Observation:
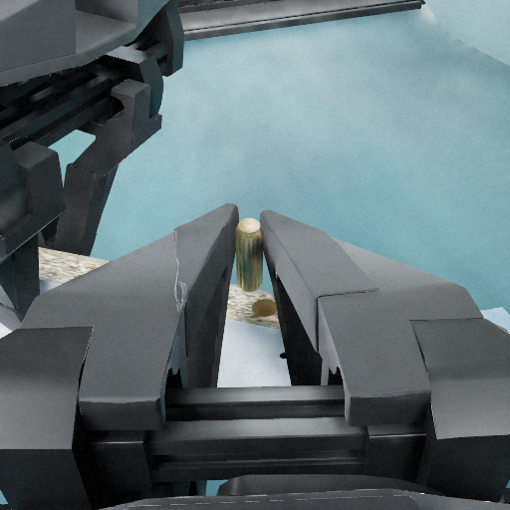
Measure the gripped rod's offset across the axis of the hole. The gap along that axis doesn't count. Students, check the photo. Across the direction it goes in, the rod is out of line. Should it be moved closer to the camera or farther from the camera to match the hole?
Closer
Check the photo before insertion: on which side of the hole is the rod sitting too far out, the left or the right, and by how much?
The left, 4.0 mm
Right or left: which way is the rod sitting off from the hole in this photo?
left
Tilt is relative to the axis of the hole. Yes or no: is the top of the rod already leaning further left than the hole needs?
no
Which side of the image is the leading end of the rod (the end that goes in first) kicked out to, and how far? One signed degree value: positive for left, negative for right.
3°
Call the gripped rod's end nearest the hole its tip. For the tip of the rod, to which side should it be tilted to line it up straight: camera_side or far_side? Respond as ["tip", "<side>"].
["tip", "camera_side"]
